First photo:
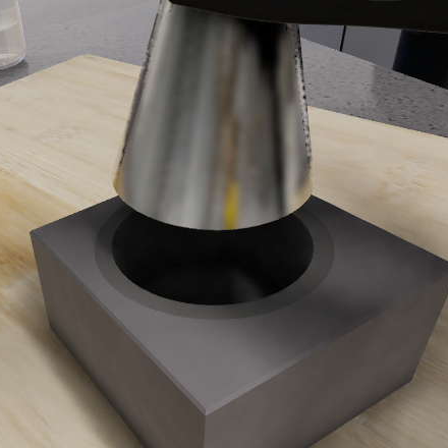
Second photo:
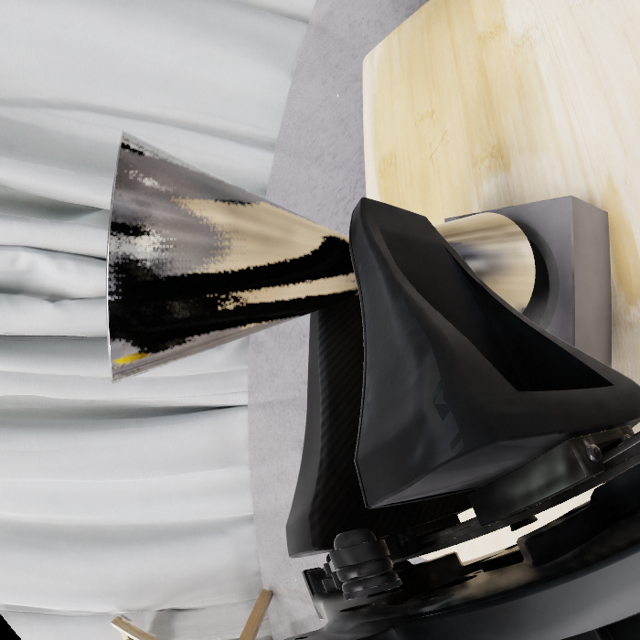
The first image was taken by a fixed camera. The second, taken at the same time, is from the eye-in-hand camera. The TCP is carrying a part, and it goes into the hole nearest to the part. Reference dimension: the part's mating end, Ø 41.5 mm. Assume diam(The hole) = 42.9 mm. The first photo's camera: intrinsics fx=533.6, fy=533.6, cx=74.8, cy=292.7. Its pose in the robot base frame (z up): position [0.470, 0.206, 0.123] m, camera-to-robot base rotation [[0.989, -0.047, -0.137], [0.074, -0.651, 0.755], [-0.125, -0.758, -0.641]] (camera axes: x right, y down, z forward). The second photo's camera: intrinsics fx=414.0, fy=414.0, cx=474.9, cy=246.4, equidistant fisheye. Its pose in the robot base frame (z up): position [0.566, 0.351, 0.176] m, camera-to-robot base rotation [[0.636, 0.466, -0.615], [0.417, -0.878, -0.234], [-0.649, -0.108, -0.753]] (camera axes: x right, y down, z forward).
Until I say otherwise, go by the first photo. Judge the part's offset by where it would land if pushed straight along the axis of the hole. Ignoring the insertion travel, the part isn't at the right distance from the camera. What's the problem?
It's too far from the camera.
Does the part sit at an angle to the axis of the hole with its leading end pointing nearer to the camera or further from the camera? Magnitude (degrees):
1° further
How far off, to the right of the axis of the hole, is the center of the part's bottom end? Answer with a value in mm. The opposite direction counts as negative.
-0.4
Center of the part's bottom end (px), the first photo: (209, 173)
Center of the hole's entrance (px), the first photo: (208, 240)
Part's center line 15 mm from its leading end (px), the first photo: (216, 104)
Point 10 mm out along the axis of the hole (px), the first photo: (210, 200)
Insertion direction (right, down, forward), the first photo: [0.12, 0.76, 0.64]
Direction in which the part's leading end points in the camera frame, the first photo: [0.08, 0.74, 0.67]
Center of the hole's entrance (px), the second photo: (499, 286)
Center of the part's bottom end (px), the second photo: (484, 272)
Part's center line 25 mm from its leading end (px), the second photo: (432, 271)
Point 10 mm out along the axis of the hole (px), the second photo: (483, 285)
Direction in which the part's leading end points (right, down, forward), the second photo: [0.63, 0.06, 0.77]
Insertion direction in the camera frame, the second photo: [0.65, 0.11, 0.75]
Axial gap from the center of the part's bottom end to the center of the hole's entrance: 13.4 mm
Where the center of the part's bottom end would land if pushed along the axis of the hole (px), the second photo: (506, 274)
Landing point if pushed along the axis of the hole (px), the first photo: (207, 226)
